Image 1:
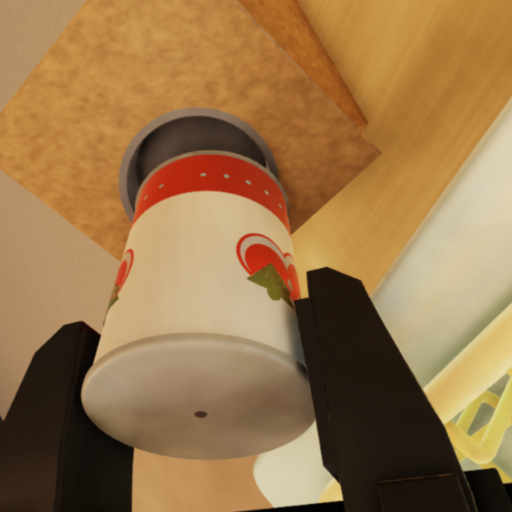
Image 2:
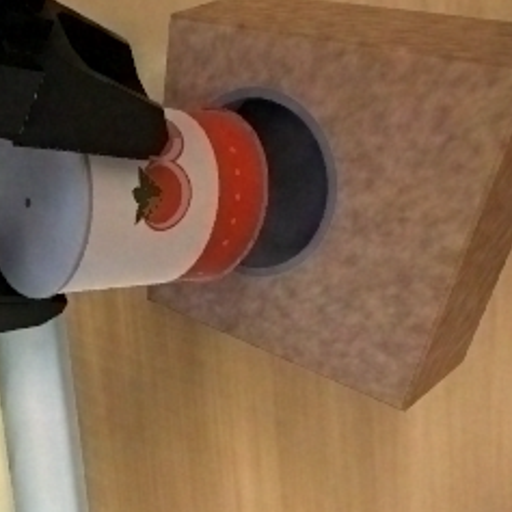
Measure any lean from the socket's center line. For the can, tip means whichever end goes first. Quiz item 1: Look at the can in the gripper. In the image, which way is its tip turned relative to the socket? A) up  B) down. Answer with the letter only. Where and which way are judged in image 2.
B
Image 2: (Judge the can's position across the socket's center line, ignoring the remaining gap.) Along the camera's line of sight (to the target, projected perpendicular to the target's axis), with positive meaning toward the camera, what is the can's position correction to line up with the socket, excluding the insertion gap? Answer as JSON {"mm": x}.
{"mm": 5.1}
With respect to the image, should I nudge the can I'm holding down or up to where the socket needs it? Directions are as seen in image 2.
down
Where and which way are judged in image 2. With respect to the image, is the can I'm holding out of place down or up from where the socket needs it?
up
